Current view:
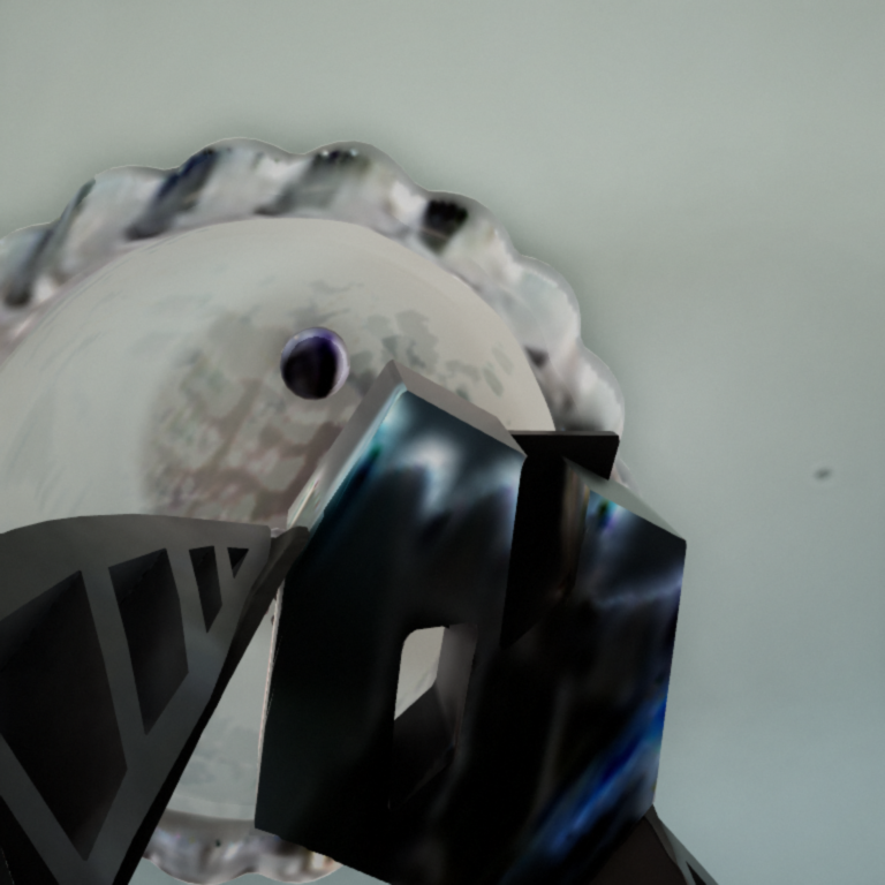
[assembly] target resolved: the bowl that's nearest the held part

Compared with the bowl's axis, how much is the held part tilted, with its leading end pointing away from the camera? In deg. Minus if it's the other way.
+1

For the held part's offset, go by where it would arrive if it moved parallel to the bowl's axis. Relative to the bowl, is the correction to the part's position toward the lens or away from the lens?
Toward the lens

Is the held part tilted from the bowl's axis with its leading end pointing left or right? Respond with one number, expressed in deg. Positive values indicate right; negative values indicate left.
0

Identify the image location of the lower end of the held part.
(456, 619)

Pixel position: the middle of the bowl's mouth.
(265, 545)

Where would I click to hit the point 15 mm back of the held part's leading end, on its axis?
(473, 673)

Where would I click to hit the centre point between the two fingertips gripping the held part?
(465, 648)

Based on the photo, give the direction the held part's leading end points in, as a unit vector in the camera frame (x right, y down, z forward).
[-0.10, -0.21, 0.97]

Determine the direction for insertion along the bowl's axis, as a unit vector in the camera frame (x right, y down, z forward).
[-0.11, -0.22, 0.97]

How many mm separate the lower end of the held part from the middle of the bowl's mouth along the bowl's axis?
3 mm

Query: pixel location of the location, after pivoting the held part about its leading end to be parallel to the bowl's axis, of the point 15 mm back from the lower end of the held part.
(474, 675)

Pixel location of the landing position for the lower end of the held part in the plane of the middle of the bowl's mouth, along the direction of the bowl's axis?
(452, 608)

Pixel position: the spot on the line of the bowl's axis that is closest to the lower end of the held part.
(264, 554)
